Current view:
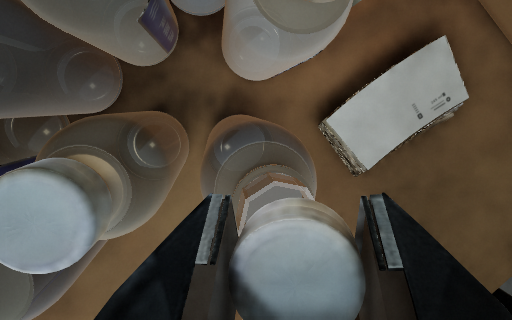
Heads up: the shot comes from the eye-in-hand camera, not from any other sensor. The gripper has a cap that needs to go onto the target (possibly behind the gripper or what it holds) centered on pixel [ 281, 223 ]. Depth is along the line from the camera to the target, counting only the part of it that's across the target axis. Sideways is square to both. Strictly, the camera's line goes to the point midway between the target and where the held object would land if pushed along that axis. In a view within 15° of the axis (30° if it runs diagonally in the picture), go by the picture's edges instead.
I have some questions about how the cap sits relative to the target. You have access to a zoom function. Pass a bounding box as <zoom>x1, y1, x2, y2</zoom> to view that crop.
<zoom>200, 110, 390, 300</zoom>
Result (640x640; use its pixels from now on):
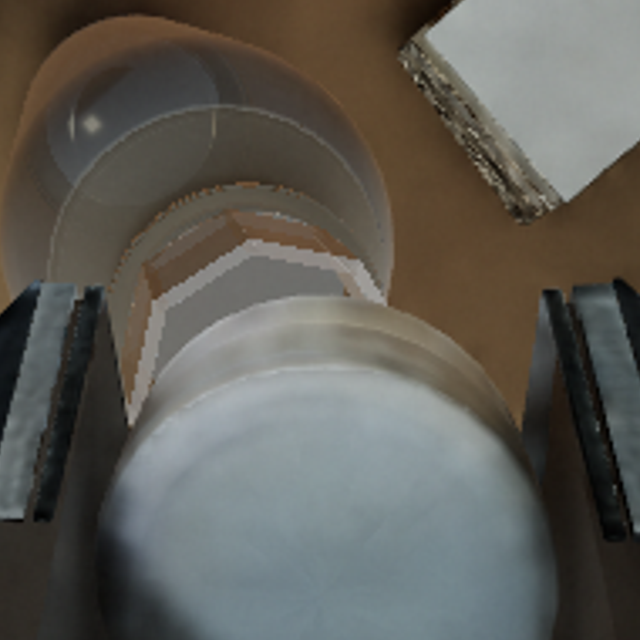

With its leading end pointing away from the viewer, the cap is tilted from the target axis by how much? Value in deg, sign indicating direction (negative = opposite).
+7

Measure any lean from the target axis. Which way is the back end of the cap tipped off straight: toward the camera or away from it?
The back end is tipped toward the camera.

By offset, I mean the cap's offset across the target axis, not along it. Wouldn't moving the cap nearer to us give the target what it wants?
Yes

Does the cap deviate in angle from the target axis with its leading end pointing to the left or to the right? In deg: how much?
12° right

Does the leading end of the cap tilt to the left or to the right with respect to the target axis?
right

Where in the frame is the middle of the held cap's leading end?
(323, 485)

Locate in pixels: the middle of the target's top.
(273, 381)

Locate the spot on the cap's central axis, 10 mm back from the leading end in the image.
(322, 540)

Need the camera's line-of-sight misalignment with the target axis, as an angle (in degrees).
22

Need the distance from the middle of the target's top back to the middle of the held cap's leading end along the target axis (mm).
13

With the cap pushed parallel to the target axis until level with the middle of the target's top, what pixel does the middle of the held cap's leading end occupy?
(291, 426)

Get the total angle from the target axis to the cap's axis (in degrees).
14
